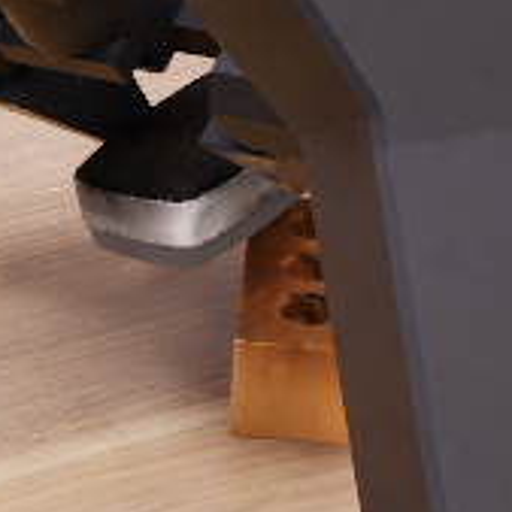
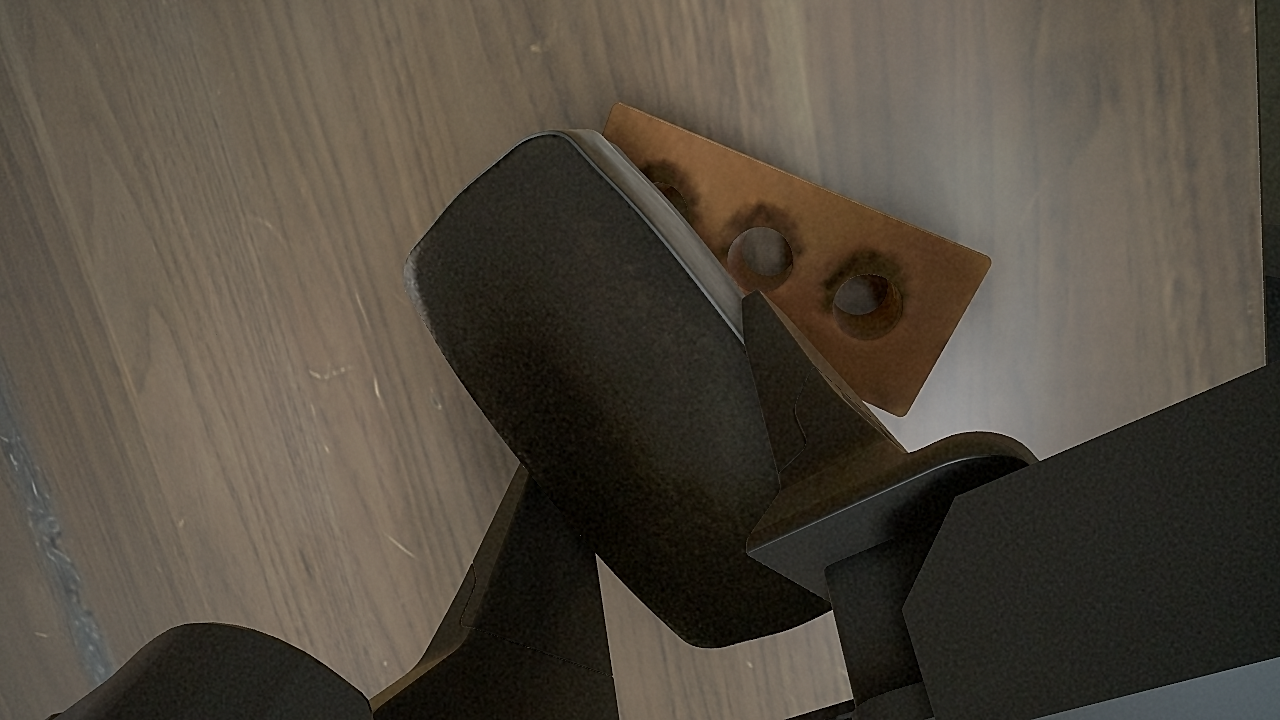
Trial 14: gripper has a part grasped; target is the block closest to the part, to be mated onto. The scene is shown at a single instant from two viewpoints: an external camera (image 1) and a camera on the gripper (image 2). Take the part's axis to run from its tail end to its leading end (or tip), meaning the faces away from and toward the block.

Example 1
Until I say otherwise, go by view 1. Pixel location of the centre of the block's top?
[307, 267]
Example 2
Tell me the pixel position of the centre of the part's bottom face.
[228, 192]
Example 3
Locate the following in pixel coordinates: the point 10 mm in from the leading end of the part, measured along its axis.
[224, 166]
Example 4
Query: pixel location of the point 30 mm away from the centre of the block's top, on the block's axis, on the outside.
[313, 192]
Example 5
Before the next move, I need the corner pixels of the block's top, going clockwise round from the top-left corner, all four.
[251, 192], [374, 202], [369, 351], [233, 340]
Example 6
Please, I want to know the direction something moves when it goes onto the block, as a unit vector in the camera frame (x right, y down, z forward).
[-0.06, 0.85, 0.52]
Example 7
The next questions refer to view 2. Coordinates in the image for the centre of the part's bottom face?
[669, 371]
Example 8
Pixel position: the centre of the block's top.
[759, 260]
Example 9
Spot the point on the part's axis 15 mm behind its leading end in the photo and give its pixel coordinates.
[649, 397]
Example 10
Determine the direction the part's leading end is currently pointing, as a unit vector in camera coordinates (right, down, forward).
[0.32, -0.36, 0.88]
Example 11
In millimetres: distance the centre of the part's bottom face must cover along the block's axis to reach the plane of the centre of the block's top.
23 mm
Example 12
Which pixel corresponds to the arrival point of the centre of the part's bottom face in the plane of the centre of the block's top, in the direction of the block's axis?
[686, 350]
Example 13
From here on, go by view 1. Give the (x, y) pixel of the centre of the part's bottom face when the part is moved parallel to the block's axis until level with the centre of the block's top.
[224, 249]
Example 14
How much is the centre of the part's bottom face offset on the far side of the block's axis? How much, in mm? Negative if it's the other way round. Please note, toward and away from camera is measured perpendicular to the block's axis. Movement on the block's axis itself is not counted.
8
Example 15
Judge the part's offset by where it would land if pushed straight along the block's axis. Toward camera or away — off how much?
8 mm away from the camera.
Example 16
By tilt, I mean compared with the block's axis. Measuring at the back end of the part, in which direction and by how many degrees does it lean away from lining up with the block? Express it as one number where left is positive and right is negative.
+10°
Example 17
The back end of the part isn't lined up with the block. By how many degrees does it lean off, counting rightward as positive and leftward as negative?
-10°
